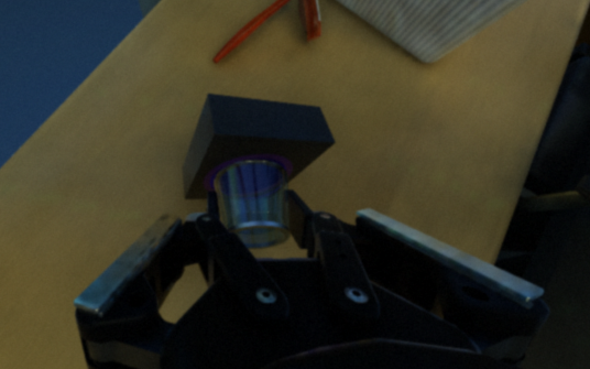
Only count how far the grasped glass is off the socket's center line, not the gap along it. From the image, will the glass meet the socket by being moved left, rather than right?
Yes
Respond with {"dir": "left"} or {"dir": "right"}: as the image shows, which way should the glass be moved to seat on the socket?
{"dir": "left"}
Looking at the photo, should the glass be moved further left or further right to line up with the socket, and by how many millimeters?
Further left, 1 mm
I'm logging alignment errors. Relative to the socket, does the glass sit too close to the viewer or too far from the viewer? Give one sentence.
It sits too close to the viewer.
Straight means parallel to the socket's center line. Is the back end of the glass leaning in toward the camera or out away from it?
toward
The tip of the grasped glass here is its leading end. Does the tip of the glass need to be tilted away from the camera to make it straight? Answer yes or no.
no
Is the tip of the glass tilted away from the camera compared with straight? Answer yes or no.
yes
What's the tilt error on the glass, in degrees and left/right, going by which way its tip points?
5° right
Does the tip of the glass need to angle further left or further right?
Further left
